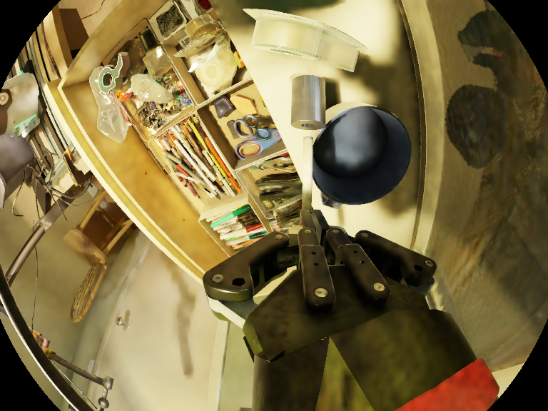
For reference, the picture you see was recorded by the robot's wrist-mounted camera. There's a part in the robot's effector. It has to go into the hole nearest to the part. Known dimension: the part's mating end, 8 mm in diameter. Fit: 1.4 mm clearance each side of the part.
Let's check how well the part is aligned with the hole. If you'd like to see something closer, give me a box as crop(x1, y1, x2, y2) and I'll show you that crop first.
crop(270, 100, 370, 200)
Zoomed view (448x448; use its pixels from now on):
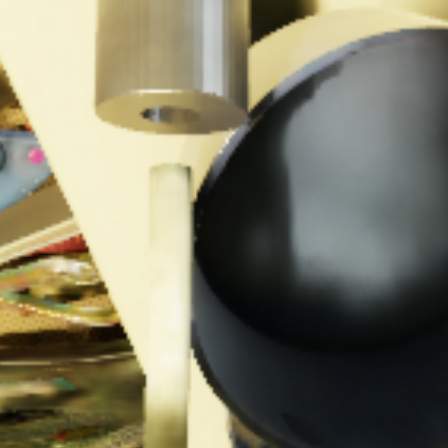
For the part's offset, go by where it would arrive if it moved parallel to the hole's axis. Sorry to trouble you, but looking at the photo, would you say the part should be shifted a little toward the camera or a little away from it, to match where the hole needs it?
toward
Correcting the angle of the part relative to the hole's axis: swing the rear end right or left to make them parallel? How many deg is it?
left, 1.4°
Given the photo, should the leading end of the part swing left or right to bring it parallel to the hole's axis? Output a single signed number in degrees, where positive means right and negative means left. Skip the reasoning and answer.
1.4
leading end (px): x=170, y=167
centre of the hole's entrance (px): x=171, y=115
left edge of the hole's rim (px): x=140, y=114
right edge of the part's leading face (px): x=192, y=167
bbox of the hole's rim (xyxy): [140, 106, 202, 123]
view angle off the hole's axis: 73.7°
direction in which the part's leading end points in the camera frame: [0.01, -0.99, -0.15]
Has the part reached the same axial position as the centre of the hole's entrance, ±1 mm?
no
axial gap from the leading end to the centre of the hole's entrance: 0.75 cm
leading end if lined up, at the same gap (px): x=170, y=156
